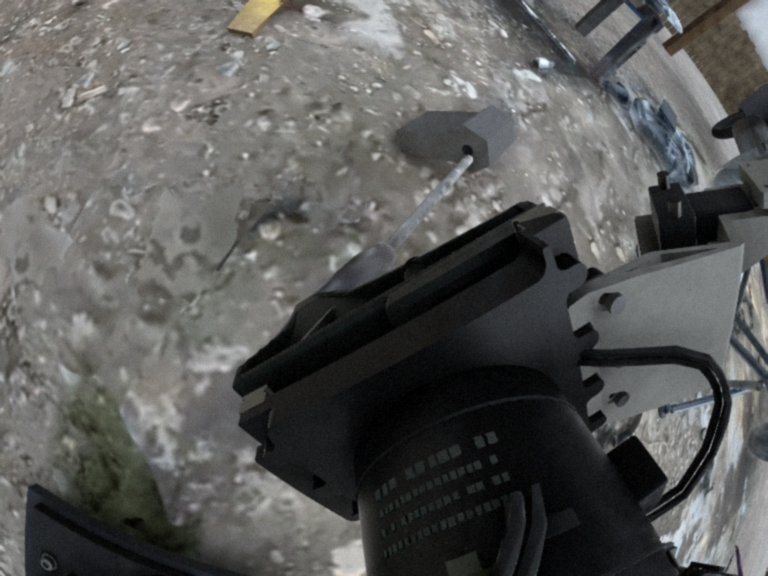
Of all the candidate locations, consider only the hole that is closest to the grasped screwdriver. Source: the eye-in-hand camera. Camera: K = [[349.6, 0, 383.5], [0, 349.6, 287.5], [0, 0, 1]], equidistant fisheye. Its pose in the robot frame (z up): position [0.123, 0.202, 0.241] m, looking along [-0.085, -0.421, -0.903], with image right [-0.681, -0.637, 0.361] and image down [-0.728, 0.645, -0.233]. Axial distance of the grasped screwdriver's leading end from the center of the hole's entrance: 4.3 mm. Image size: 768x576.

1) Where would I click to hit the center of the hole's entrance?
[467, 150]

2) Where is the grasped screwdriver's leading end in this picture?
[468, 159]

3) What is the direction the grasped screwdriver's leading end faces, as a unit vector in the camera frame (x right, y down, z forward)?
[0.54, -0.66, 0.53]

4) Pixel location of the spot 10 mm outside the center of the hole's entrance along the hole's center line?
[461, 155]

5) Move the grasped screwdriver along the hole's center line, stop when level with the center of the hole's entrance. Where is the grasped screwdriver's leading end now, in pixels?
[471, 156]

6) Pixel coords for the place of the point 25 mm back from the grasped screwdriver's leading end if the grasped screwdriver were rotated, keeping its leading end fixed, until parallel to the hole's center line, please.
[454, 171]

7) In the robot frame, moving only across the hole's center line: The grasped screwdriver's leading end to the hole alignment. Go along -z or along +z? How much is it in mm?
2 mm +z

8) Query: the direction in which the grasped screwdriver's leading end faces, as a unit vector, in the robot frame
[0.07, -0.99, -0.13]

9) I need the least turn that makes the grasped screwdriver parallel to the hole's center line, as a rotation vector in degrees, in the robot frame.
[-8, 0, -3]

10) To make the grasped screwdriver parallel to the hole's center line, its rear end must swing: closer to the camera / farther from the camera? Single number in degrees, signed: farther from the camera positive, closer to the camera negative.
8

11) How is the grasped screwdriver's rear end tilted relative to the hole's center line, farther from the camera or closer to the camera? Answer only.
closer

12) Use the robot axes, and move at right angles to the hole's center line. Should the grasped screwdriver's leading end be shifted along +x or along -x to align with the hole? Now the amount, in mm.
6 mm +x
